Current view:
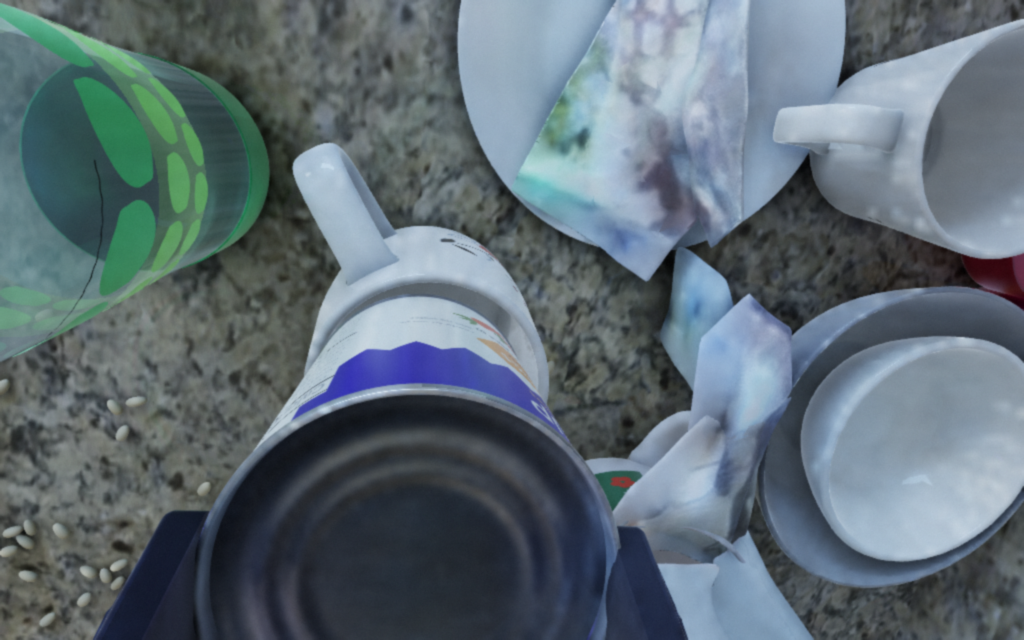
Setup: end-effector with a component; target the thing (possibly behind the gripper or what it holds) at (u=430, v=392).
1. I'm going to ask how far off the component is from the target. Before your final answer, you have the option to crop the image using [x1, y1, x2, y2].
[50, 40, 650, 640]
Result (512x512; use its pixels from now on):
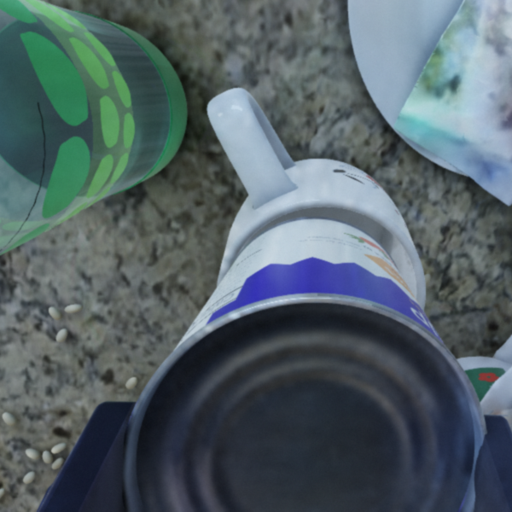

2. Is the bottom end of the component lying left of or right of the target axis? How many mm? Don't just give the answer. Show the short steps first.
Leading end at (315, 306), target at (324, 300)
Gap along the axis ≈ 5.7 mm
Pushed straight in, it lands at (314, 300)
Its miss has a component of 9.4 px left
Scale that way ≈ 2.38 px/mm
Offset = 9.4 / 2.38 = 3.9 mm
So: left, 3.9 mm

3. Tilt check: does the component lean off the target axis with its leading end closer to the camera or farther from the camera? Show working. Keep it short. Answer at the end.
If it were straight, the component would be seen about 23° from end-on
It's seen about 18° from end-on
Its rear end leans 23 - 18 = 5° closer to the camera, so its leading end points farther from the camera
So: farther

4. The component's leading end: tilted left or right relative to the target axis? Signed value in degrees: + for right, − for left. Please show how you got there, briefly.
Leading end at (315, 306)
50 mm back along its center line: (314, 353)
If it were straight, that would be at (317, 368)
The difference has a component of 1.7 px left
At about 3.14 px/mm, that's 1.7 / 3.14 = 0.5 mm
Its rear end leans asin(0.5 / 50) = 1° that way, so its leading end points right
So: 1

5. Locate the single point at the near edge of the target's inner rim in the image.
(319, 206)

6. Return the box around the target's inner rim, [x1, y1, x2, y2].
[223, 206, 419, 384]
